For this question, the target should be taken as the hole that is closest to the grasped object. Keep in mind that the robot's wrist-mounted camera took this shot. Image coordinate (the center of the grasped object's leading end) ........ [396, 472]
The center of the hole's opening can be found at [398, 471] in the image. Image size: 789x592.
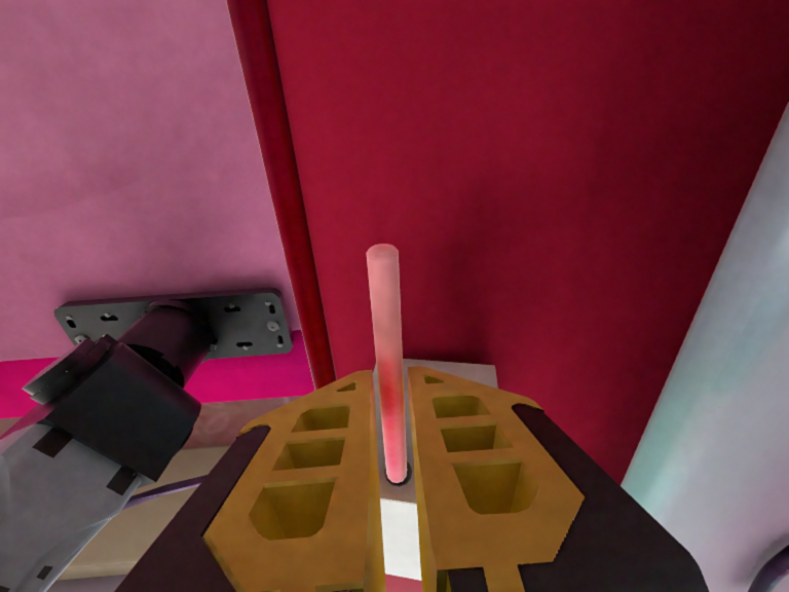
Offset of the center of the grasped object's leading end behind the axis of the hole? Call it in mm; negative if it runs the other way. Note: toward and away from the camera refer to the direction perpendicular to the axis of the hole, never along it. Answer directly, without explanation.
-2.9
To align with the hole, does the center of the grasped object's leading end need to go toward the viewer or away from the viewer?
away
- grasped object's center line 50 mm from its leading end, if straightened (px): [387, 359]
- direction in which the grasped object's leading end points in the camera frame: [0.04, 0.86, 0.50]
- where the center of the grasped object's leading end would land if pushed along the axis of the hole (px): [397, 479]
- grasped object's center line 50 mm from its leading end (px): [389, 359]
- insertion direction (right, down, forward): [0.05, 0.86, 0.50]
